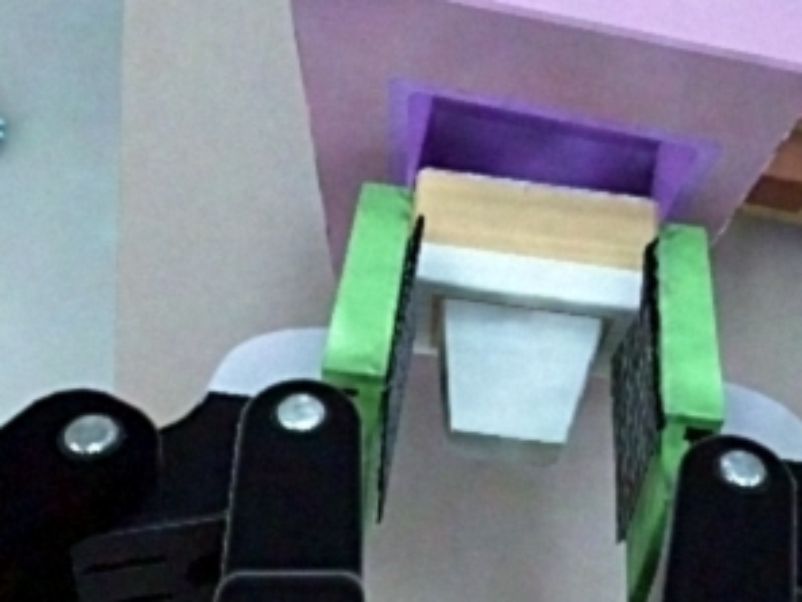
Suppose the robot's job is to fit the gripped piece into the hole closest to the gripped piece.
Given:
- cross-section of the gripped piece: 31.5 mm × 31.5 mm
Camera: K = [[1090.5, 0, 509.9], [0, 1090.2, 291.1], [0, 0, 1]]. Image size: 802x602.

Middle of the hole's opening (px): (537, 185)
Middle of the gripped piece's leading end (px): (528, 228)
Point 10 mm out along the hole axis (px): (526, 249)
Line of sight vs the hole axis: 63°
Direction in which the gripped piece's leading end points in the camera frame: [0.11, -0.93, 0.35]
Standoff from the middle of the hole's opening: 5.3 mm
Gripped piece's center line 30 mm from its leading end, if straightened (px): (490, 433)
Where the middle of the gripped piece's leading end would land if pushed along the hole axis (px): (534, 195)
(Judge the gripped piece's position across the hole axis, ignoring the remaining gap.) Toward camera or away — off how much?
3.3 mm away from the camera.
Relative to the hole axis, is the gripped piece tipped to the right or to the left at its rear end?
Right
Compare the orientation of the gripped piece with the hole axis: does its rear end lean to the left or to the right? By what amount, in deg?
Right, 4°
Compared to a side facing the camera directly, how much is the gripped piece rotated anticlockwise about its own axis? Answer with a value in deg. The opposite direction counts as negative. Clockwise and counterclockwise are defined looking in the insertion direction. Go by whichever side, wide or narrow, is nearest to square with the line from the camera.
-3
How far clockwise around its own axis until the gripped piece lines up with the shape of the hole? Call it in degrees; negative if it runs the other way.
0
